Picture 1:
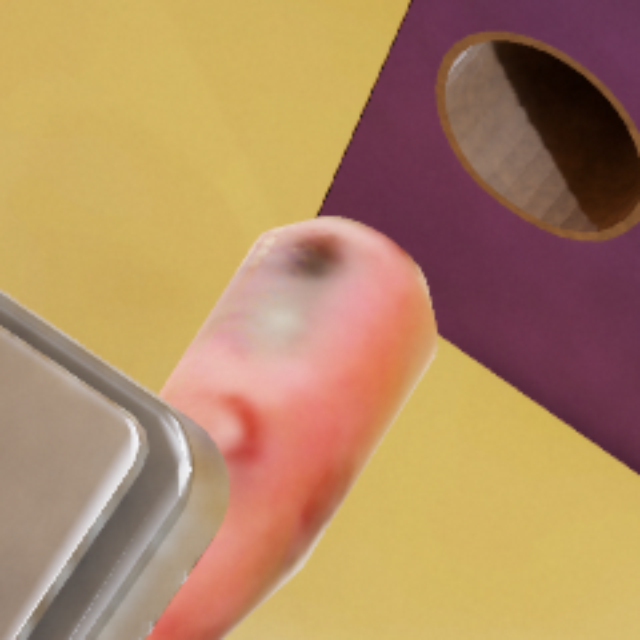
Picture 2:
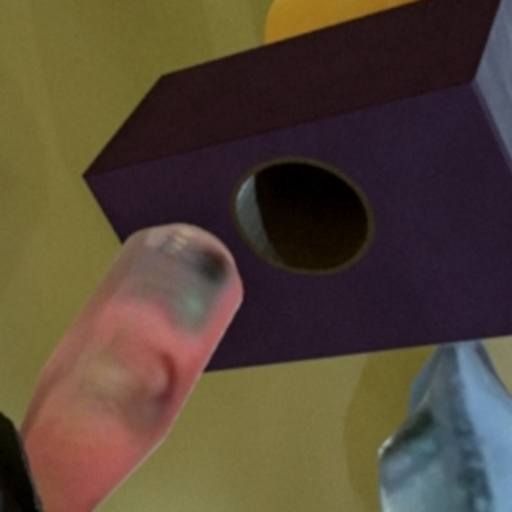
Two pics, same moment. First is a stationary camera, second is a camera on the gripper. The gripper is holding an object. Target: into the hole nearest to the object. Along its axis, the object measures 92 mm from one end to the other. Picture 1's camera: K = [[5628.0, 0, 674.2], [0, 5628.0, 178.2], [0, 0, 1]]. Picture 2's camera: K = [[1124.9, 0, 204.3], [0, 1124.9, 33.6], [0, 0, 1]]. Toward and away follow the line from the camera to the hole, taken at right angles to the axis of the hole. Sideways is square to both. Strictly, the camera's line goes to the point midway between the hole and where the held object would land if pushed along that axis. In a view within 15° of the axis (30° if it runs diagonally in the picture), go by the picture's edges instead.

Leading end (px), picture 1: x=368, y=264
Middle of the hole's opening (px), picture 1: x=544, y=138
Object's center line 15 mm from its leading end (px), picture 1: x=296, y=375
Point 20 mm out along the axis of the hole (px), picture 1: x=442, y=262
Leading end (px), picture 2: x=194, y=254
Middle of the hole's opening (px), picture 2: x=302, y=218
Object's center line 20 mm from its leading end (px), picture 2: x=140, y=341
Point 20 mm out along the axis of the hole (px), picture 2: x=267, y=289
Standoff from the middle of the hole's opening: 17 mm
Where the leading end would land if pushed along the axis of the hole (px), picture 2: x=228, y=197
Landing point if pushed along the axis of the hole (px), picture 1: x=455, y=160

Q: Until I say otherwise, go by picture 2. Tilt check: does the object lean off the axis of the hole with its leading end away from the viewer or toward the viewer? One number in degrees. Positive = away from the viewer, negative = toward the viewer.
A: -9

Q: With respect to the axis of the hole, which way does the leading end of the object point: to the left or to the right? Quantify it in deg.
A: 1 deg right

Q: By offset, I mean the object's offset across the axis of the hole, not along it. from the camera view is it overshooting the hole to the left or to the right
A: to the left

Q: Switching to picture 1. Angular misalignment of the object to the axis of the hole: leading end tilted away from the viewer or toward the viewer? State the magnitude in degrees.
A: 7 deg toward
